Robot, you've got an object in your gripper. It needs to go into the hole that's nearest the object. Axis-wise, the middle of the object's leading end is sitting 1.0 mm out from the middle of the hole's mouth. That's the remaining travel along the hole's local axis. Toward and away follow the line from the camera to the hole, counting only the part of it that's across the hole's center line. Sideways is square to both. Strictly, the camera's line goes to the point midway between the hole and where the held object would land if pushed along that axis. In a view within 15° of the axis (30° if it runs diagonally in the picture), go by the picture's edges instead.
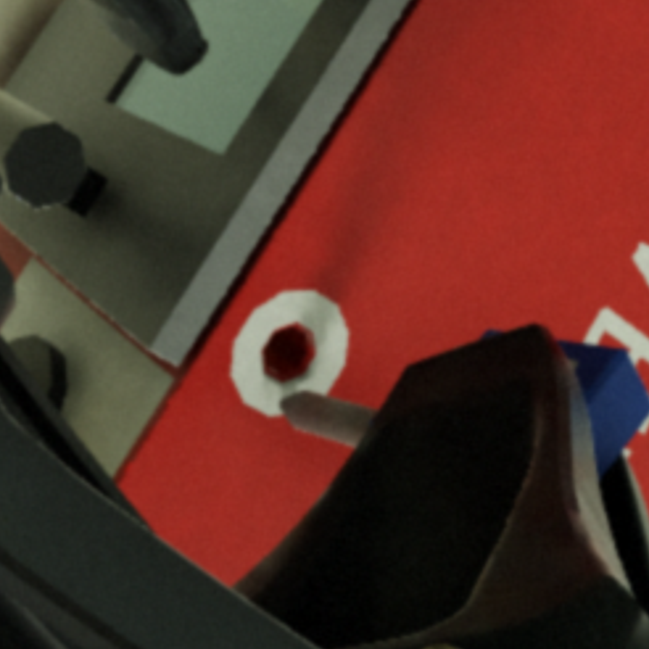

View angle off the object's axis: 36°
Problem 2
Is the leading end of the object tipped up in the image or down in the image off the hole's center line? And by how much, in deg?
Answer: Down, 11°
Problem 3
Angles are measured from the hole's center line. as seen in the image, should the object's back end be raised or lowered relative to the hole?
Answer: it should be lowered.
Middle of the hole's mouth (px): x=291, y=353
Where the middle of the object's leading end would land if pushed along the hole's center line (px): x=280, y=401
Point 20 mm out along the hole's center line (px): x=364, y=401
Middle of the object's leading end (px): x=284, y=404
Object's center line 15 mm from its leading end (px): x=344, y=422
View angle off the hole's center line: 37°
